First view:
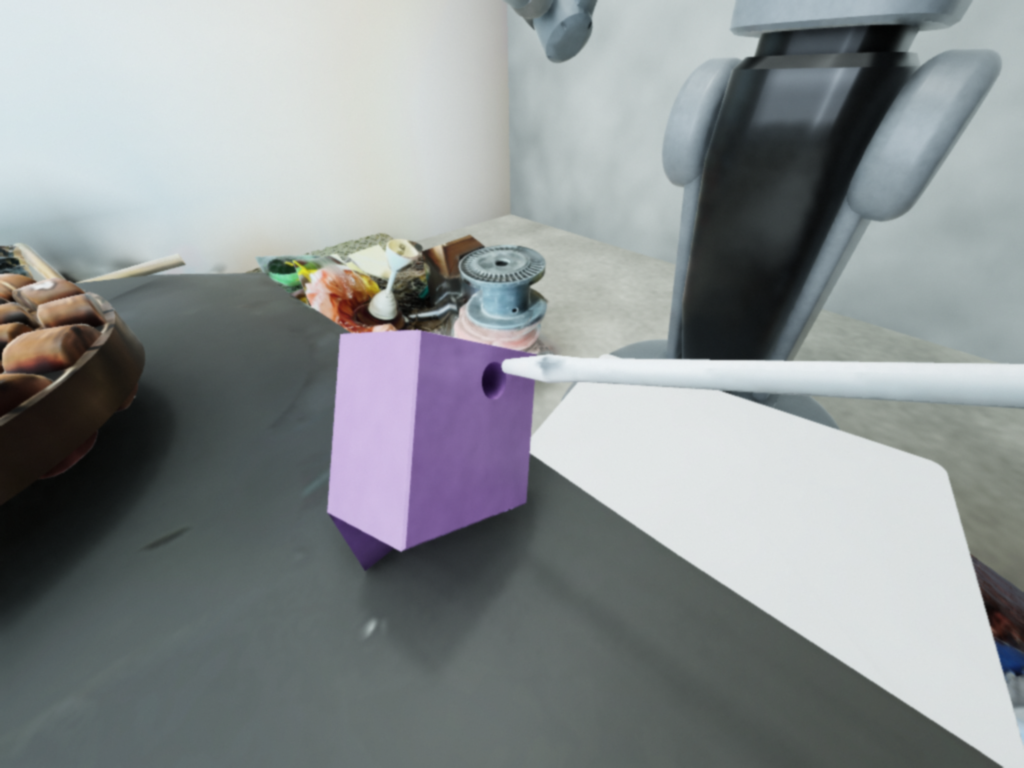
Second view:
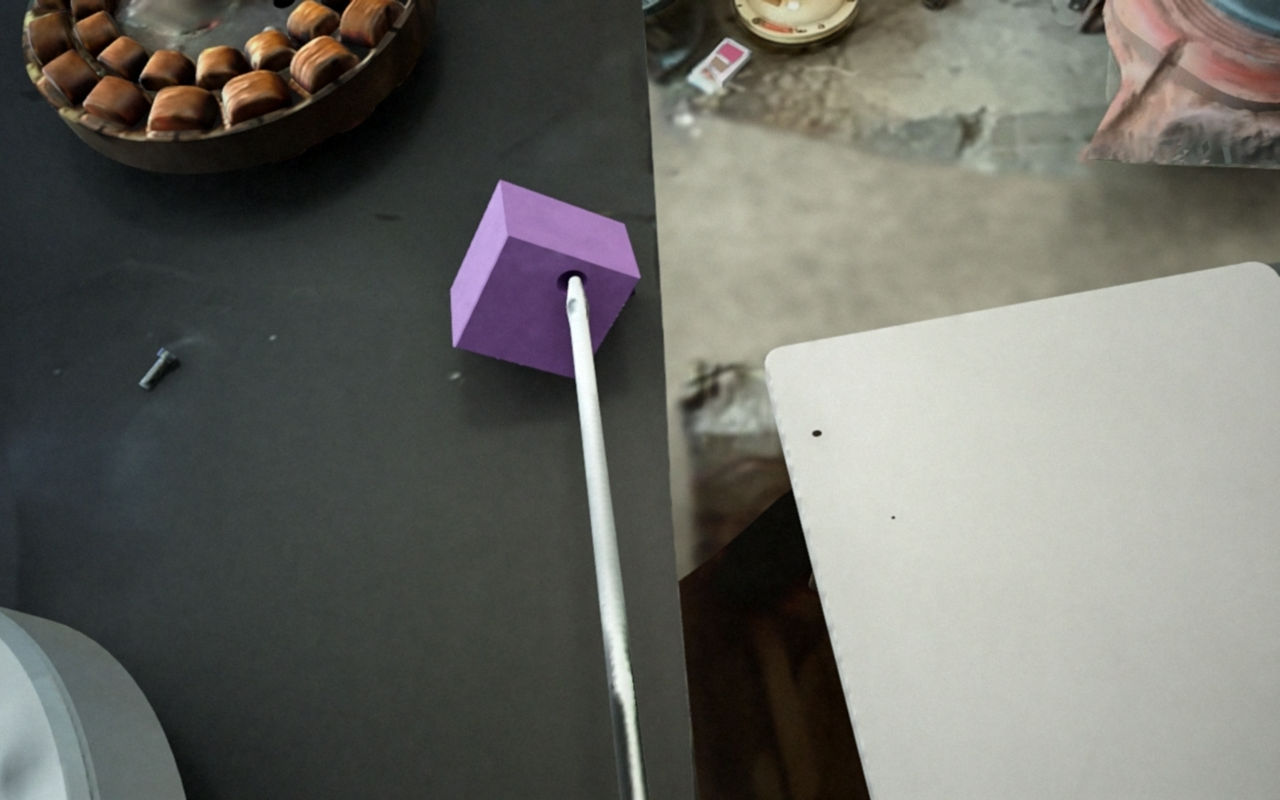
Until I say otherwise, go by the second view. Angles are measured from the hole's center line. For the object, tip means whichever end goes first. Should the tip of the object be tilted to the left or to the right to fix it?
The tip should be tilted to the left.
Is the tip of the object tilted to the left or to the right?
The tip is tilted to the right.
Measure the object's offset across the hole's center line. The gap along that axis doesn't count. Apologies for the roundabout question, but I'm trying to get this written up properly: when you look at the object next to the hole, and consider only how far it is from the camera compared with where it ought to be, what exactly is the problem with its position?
It's too close to the camera
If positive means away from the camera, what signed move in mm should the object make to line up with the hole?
+3 mm
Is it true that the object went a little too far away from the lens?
No
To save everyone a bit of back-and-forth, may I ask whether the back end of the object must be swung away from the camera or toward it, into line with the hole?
Away
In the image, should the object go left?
Yes
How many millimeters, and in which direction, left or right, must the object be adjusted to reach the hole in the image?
1 mm, left
